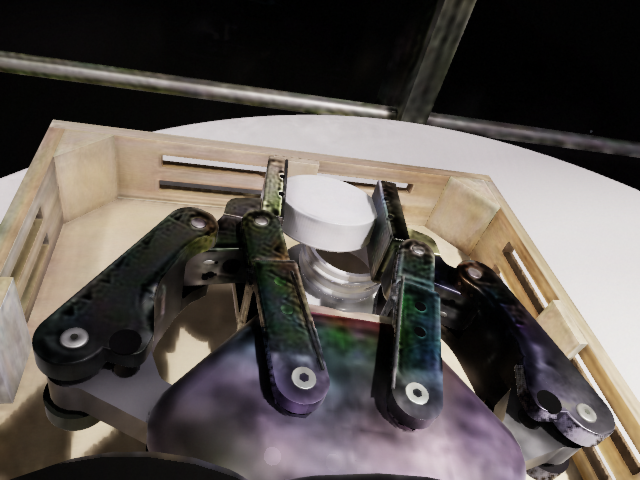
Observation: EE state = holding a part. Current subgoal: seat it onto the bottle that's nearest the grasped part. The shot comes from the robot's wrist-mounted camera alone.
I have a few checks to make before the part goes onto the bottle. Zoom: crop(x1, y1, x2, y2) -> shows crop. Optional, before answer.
crop(210, 70, 460, 320)
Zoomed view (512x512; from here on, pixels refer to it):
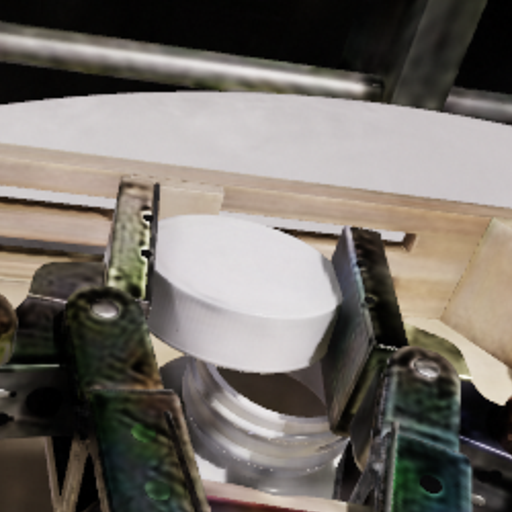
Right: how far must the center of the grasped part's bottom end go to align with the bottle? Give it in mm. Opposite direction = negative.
13.1
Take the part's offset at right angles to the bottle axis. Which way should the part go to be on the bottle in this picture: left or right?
right
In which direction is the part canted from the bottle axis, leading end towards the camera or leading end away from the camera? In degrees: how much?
11° towards
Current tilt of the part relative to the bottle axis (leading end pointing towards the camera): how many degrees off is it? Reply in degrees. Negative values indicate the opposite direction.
11
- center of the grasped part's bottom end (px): [229, 314]
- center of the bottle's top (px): [286, 356]
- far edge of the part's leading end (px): [248, 273]
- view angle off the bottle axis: 50°
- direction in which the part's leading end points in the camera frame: [-0.24, 0.83, 0.50]
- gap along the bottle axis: 5.9 mm
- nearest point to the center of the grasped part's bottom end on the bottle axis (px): [295, 334]
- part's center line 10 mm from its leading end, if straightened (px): [242, 274]
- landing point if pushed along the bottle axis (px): [222, 336]
